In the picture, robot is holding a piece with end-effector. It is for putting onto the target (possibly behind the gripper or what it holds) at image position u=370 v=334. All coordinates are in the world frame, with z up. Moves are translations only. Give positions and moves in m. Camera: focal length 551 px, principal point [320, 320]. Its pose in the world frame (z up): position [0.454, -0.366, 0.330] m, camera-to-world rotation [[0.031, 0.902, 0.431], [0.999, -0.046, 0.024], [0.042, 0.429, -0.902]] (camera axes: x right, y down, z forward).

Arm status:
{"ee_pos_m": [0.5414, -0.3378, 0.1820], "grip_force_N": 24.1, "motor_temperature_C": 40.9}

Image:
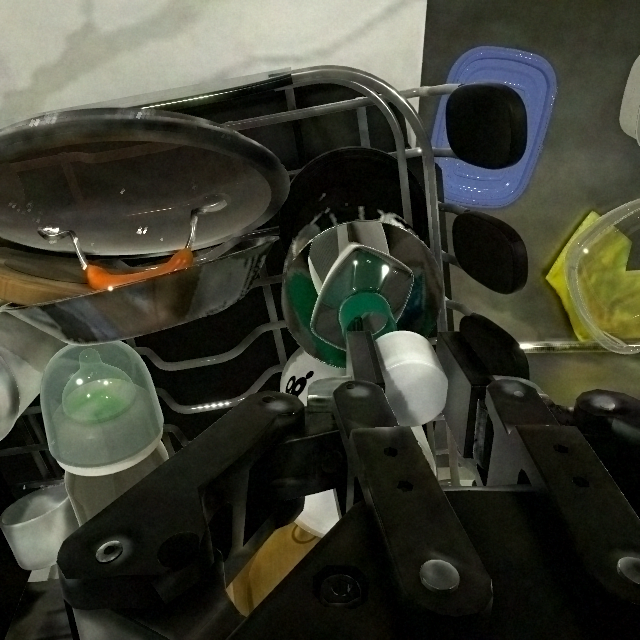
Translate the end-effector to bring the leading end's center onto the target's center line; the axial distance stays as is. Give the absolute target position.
[0.5470, -0.3427, 0.1820]

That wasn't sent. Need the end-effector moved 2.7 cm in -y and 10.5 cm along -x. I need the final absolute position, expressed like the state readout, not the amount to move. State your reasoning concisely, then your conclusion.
Now at [0.5414, -0.3378, 0.1820]
Move by [-0.1050, -0.0270, 0.0000]
x: 0.5414 - 0.1050 = 0.4364
y: -0.3378 - 0.0270 = -0.3648
z: 0.1820 + 0.0000 = 0.1820
So: [0.4364, -0.3648, 0.1820]
